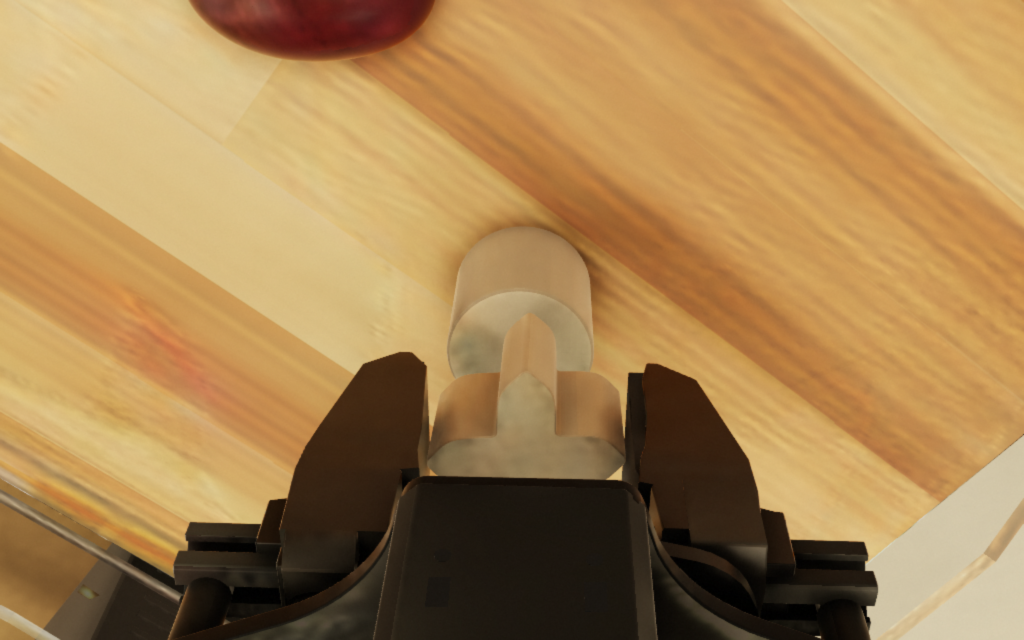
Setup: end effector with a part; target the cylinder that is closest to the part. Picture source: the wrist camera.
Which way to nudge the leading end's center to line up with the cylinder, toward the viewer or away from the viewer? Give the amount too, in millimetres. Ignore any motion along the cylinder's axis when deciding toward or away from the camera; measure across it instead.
toward, 0.6 mm

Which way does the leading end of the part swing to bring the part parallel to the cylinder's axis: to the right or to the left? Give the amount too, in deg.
left, 1°

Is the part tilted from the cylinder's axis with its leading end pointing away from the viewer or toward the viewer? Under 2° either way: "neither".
away

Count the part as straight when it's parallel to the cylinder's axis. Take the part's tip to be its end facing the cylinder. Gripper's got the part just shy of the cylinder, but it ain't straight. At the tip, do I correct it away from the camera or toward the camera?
Toward
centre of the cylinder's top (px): [520, 354]
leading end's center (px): [529, 395]
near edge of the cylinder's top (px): [522, 288]
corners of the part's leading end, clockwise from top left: [435, 396], [529, 308], [623, 393], [528, 476]
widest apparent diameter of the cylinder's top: 148 px
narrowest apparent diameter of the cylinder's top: 127 px
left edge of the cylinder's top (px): [445, 351]
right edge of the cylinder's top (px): [594, 357]
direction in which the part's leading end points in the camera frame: [0.04, -0.40, 0.92]
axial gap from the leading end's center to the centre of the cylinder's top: 13.6 mm
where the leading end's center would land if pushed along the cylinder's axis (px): [530, 357]
